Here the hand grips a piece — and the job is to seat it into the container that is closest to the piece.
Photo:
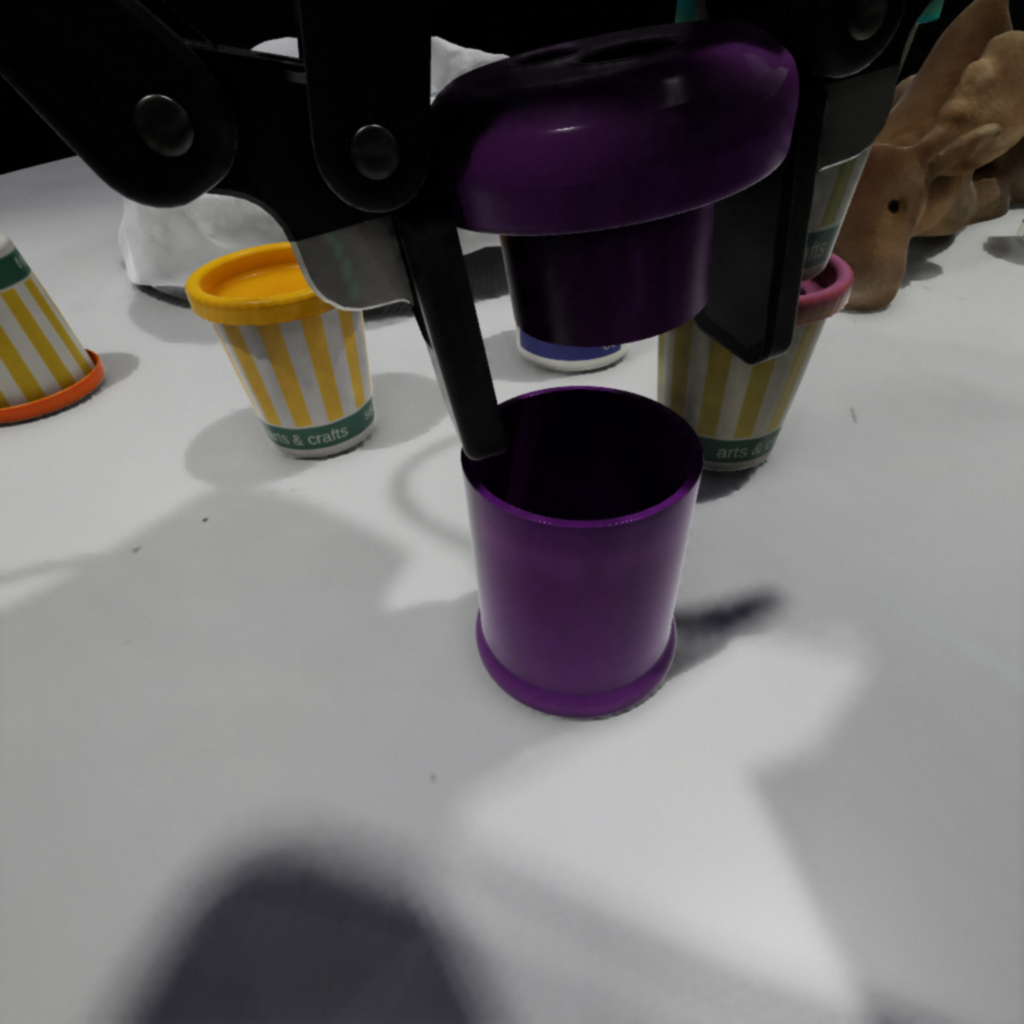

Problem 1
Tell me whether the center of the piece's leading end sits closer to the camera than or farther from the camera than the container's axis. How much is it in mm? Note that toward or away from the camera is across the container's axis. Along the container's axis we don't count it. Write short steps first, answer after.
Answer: Bottom at [608, 298], container at [579, 445]
Gap along the axis ≈ 26.1 mm
Pushed straight in, it lands at [600, 441]
Its miss has a component of 4.6 px farther from the camera
Scale that way ≈ 3.22 px/mm
Offset = 4.6 / 3.22 = 1.4 mm
So: 1.4 mm farther
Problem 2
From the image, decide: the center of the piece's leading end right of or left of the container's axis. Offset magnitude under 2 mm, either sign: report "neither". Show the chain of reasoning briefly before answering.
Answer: Bottom at [608, 298], container at [579, 445]
Gap along the axis ≈ 26.1 mm
Pushed straight in, it lands at [600, 441]
Its miss has a component of 20.0 px right
Scale that way ≈ 5.64 px/mm
Offset = 20.0 / 5.64 = 3.5 mm
So: right
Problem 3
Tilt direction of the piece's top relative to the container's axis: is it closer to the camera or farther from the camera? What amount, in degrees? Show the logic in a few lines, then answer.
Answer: If it were straight, the piece would be seen about 68° from end-on
It's seen about 66° from end-on
Its top leans 68 - 66 = 2° closer to the camera, so its bottom points farther from the camera
So: 2° closer
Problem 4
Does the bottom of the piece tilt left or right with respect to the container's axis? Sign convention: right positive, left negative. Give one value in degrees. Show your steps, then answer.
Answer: Bottom at [608, 298]
30 mm back along its center line: [592, 53]
If it were straight, that would be at [623, 48]
The difference has a component of 30.8 px left
At about 8.6 px/mm, that's 30.8 / 8.6 = 3.6 mm
Its top leans asin(3.6 / 30) = 7° that way, so its bottom points right
So: +7
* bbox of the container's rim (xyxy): [469, 389, 694, 519]
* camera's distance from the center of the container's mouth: 10.9 cm
